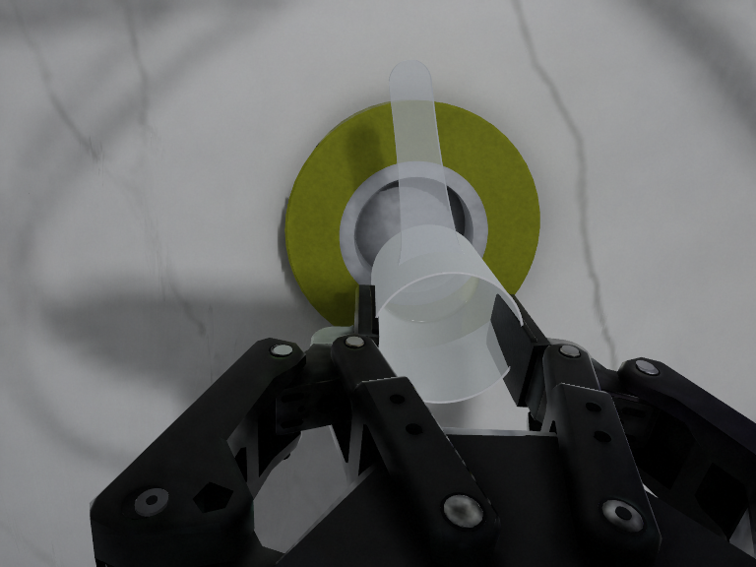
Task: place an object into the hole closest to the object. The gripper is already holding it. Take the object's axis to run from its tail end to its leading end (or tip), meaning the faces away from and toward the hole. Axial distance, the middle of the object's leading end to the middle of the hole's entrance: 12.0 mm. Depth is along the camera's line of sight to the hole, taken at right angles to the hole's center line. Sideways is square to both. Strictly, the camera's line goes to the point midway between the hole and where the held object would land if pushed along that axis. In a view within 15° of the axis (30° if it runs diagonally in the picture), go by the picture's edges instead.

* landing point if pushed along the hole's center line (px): [421, 265]
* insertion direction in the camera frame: [-0.05, -0.37, 0.93]
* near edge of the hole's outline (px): [390, 182]
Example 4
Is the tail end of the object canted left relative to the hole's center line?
yes
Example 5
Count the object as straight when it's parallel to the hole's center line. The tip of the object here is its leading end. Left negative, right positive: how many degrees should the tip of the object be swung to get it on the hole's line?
-2°
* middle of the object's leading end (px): [425, 275]
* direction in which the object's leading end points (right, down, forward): [-0.04, -0.43, 0.90]
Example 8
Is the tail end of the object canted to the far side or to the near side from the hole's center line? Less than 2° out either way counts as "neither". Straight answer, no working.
far side
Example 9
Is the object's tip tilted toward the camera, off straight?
Yes.
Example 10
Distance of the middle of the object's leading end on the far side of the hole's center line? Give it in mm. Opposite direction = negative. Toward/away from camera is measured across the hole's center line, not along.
12.5
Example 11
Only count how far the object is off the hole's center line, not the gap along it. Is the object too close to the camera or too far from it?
Too far
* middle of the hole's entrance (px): [414, 237]
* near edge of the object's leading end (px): [405, 228]
